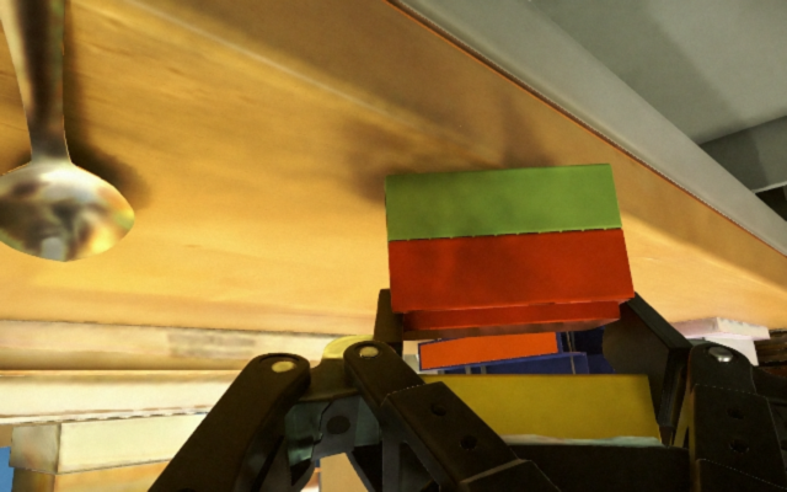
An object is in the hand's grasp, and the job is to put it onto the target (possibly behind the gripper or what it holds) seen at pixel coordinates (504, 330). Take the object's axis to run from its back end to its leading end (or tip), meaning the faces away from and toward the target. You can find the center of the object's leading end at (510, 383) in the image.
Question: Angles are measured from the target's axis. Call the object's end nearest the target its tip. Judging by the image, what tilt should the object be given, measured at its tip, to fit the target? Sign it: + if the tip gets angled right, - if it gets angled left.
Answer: -2°

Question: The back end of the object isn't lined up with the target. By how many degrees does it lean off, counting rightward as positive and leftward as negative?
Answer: -2°

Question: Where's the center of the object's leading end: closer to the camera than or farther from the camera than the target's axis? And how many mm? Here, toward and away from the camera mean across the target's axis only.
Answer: Unclear from this view: somewhere between 5 mm closer and 9 mm farther. A closer look or another angle would help.

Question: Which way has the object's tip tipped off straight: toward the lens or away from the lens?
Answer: Away from the lens, by 8°.

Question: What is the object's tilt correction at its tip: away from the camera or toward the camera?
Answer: The tip needs 8° toward the camera.

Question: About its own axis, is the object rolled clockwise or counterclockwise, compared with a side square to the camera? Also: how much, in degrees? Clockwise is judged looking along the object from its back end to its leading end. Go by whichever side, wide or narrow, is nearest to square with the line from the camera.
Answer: clockwise, 12°

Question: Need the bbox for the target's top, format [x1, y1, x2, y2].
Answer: [400, 317, 626, 341]

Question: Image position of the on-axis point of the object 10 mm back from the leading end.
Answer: (513, 421)

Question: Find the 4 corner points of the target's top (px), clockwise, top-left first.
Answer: (402, 330), (626, 317), (590, 330), (400, 341)

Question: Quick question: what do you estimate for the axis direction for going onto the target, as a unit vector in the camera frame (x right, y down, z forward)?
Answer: [-0.06, -0.96, 0.27]

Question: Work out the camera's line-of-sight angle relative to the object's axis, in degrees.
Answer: 82°

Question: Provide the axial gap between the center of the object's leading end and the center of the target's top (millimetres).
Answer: 15 mm

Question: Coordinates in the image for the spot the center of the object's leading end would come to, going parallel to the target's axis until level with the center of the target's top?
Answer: (504, 330)

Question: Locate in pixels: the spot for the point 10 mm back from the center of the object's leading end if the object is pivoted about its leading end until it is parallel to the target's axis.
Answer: (514, 421)
